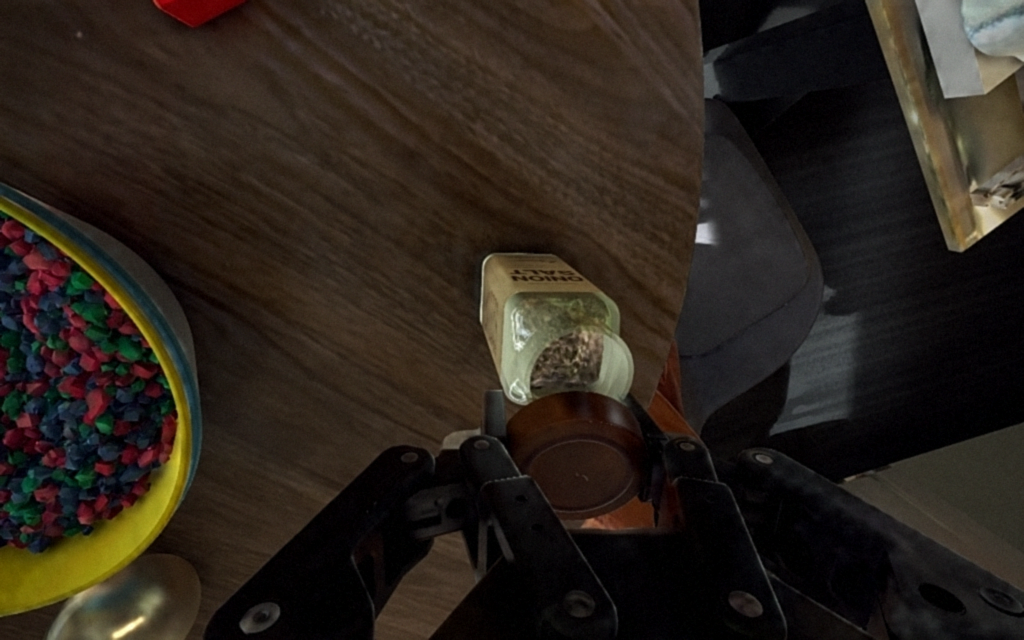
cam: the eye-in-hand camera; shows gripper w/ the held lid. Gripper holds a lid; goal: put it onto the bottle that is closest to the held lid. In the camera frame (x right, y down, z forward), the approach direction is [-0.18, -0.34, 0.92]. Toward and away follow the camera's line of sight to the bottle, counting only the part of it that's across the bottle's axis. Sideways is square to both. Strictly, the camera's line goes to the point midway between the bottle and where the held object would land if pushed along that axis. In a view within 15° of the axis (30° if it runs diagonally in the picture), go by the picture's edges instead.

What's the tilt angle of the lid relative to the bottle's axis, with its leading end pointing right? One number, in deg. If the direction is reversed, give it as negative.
12
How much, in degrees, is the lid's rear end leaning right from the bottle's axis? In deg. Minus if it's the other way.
-12
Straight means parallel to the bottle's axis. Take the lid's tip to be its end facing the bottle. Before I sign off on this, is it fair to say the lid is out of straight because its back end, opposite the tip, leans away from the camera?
Yes
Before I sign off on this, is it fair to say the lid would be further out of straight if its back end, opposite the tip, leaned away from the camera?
Yes
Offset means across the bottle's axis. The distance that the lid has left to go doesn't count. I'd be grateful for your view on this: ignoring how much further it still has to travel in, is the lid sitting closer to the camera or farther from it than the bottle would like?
farther
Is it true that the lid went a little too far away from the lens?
Yes
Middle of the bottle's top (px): (579, 378)
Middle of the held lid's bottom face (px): (570, 444)
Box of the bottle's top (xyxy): [524, 325, 634, 428]
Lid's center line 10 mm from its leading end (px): (575, 470)
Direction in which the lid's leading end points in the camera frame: [-0.04, -0.53, 0.85]
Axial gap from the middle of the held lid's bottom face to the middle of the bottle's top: 13.7 mm
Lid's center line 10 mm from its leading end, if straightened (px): (580, 464)
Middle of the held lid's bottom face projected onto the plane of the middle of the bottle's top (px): (558, 421)
